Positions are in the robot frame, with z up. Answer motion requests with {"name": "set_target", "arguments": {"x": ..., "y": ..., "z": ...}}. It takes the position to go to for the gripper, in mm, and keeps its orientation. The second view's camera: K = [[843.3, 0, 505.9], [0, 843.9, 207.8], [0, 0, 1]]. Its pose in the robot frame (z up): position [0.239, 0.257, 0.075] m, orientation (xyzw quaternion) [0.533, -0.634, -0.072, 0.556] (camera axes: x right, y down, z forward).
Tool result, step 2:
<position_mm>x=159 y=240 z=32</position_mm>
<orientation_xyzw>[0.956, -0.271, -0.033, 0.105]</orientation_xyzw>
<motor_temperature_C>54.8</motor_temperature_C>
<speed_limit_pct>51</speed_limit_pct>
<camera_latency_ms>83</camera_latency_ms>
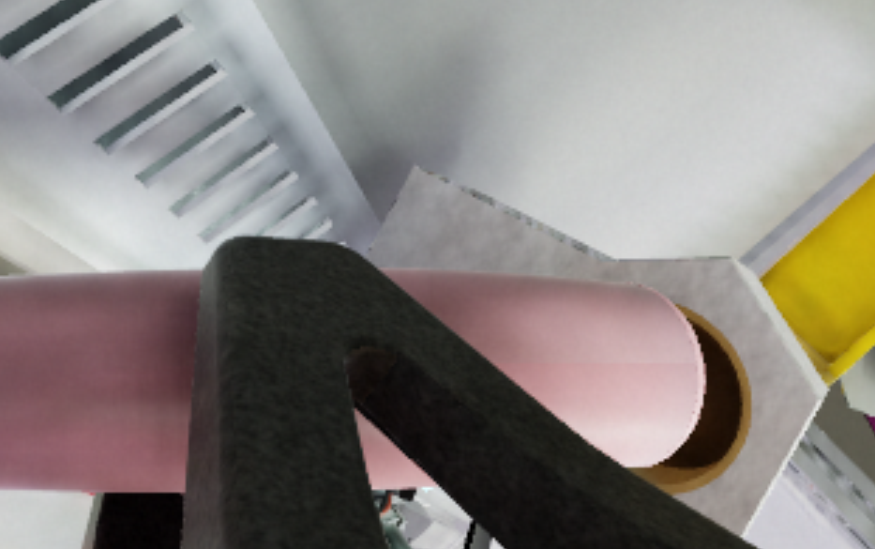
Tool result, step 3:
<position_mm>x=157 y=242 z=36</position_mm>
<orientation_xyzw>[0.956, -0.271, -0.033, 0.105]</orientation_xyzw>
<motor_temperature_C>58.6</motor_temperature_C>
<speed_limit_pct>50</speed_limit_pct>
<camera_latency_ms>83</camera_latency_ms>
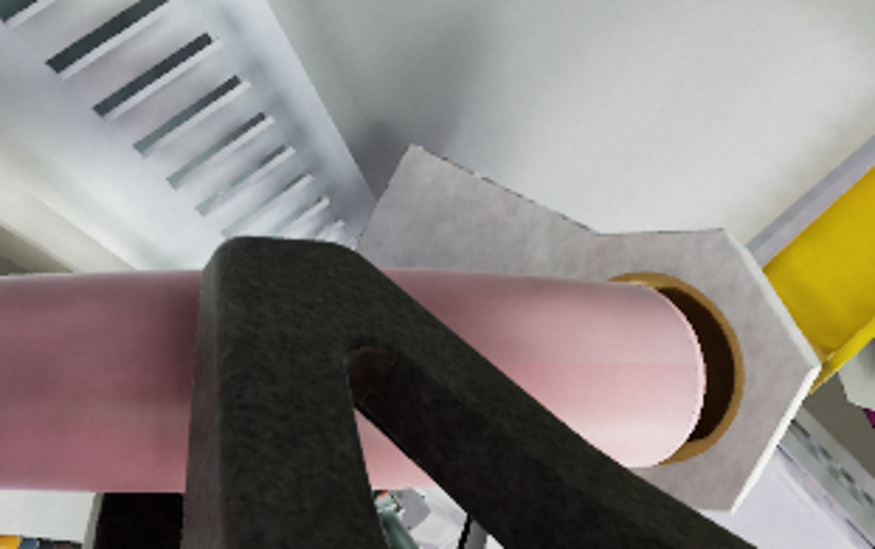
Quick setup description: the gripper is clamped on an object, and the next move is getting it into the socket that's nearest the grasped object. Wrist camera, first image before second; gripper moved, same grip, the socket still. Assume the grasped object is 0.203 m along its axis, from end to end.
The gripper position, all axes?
x=157 y=242 z=36
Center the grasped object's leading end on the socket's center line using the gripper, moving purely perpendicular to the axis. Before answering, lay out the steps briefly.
Now at x=157 y=242 z=36
Move by x=0 y=0 z=-1
x: 157 + 0 = 157
y: 242 + 0 = 242
z: 36 - 1 = 35
Answer: {"name": "set_target", "arguments": {"x": 157, "y": 242, "z": 35}}
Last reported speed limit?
50%
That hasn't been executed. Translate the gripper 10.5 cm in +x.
{"name": "set_target", "arguments": {"x": 262, "y": 242, "z": 36}}
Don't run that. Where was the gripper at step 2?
x=159 y=240 z=32
